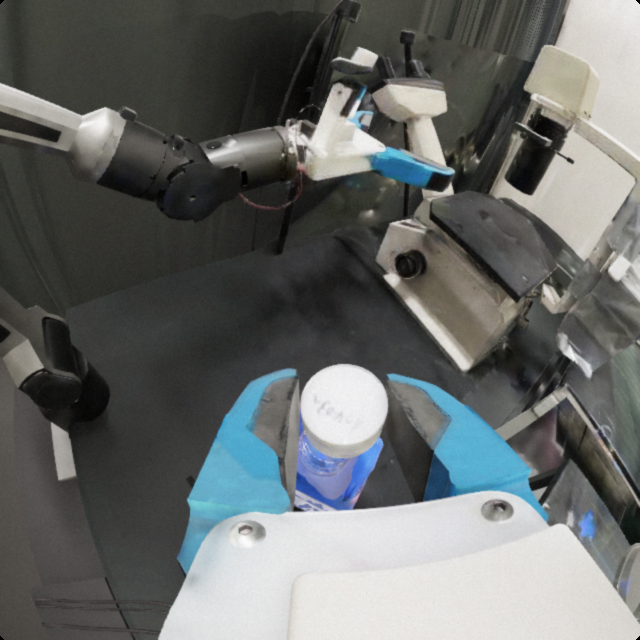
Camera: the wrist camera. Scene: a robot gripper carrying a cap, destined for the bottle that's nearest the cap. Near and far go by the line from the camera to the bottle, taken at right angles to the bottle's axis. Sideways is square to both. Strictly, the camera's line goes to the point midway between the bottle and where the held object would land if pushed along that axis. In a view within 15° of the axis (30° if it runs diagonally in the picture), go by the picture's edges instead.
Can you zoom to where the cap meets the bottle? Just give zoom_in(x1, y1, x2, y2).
zoom_in(260, 340, 400, 480)
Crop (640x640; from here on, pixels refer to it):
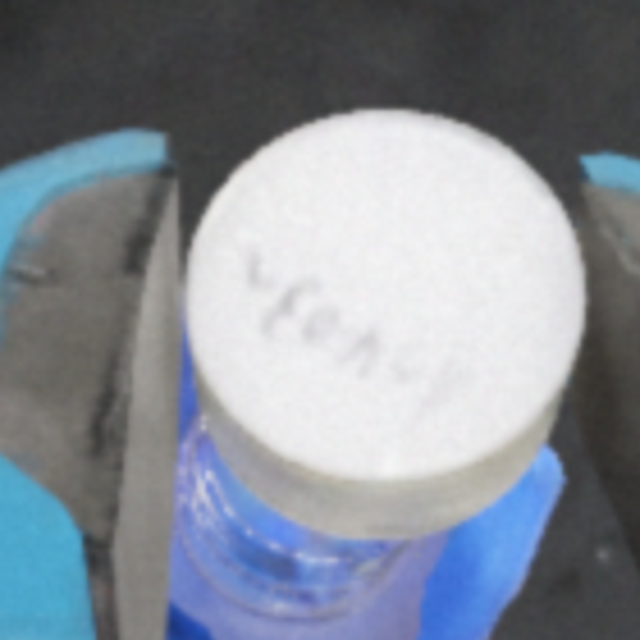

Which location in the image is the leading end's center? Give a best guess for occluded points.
[379, 361]

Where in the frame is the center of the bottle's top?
[326, 444]

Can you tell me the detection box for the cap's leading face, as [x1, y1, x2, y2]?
[196, 194, 563, 541]

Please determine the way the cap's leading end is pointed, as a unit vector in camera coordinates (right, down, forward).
[0.05, 0.59, 0.81]

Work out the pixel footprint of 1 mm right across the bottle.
7.6

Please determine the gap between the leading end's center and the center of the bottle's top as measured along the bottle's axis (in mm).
33.4 mm

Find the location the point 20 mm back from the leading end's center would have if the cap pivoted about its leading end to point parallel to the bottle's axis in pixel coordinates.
[422, 293]

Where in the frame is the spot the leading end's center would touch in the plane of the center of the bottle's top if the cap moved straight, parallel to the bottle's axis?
[326, 443]

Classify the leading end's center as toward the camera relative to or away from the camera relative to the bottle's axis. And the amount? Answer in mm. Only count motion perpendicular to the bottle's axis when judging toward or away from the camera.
Away, 0.1 mm

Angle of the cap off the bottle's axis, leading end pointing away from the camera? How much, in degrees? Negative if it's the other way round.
7.4

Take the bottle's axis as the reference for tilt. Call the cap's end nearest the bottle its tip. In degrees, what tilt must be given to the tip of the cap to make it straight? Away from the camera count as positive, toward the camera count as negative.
-7.4°
